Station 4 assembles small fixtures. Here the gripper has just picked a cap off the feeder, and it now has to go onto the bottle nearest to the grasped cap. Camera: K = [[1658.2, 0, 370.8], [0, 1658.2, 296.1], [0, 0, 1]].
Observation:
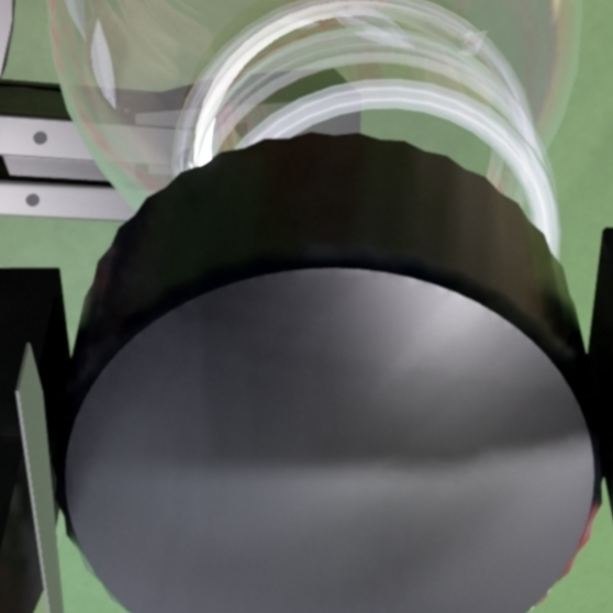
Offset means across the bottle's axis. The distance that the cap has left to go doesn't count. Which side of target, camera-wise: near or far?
Near.

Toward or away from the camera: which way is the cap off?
Toward the camera

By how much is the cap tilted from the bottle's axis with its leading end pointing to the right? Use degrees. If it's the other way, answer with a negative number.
+6

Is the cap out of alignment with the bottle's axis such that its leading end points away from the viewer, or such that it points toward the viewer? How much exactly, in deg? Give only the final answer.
3° toward

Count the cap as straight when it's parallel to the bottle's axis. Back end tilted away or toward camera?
away

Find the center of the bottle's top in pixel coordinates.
(381, 259)

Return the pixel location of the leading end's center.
(329, 354)

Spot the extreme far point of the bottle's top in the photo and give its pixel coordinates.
(416, 411)

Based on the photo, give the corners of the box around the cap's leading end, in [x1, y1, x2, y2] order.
[79, 132, 576, 543]

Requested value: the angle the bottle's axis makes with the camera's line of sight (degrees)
28

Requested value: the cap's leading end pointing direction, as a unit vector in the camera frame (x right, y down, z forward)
[-0.03, -0.53, 0.84]

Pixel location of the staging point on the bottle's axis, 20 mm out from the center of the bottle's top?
(414, 373)

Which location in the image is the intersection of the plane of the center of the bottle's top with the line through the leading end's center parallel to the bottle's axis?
(311, 263)

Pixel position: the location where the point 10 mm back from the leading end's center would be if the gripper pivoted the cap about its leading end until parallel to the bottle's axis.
(343, 420)
